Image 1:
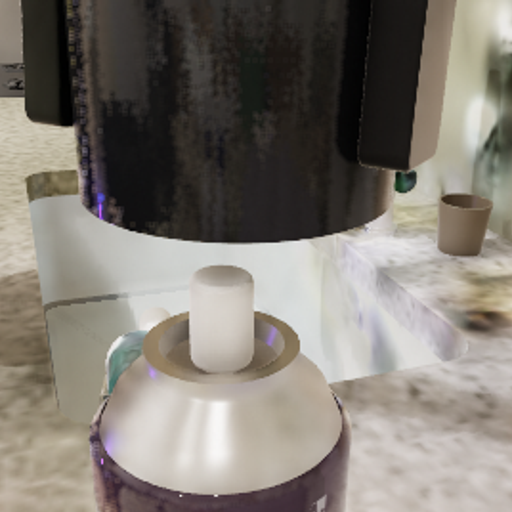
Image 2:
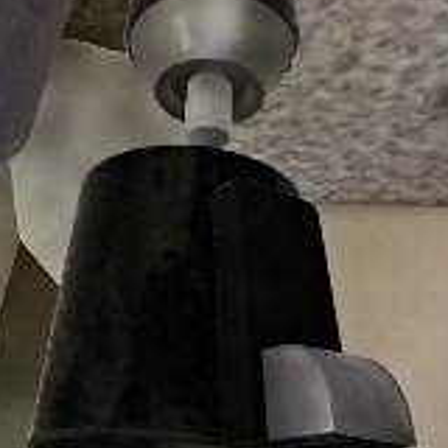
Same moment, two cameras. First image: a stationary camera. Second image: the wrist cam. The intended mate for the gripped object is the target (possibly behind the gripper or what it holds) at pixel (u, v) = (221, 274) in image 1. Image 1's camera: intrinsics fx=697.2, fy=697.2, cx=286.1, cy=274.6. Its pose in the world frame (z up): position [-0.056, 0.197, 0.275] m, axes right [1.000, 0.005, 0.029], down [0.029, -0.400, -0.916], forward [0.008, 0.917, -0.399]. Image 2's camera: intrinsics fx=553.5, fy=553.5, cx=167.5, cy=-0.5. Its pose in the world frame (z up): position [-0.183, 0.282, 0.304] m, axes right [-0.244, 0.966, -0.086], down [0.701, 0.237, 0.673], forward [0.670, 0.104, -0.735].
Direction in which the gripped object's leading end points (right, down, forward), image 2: [0.09, -0.67, 0.74]
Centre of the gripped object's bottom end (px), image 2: (190, 207)
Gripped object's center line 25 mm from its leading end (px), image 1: (238, 34)
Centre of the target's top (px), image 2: (207, 139)
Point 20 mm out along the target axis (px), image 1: (220, 168)
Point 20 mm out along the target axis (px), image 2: (204, 214)
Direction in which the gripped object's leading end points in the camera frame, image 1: [-0.03, 0.92, 0.40]

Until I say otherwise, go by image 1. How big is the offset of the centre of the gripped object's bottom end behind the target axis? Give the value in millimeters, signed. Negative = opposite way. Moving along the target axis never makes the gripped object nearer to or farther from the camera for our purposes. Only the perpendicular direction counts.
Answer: -3

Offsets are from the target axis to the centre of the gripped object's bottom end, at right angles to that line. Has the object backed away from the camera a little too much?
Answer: No
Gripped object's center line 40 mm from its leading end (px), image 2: (177, 415)
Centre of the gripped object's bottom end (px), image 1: (238, 189)
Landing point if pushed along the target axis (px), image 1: (238, 281)
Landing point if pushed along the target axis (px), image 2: (193, 144)
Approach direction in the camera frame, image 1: [-0.03, 0.92, 0.40]

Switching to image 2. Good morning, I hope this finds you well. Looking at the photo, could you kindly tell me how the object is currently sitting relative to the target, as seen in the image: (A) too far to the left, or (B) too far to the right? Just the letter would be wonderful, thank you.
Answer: A

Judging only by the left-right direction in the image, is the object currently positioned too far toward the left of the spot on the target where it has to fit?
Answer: Yes
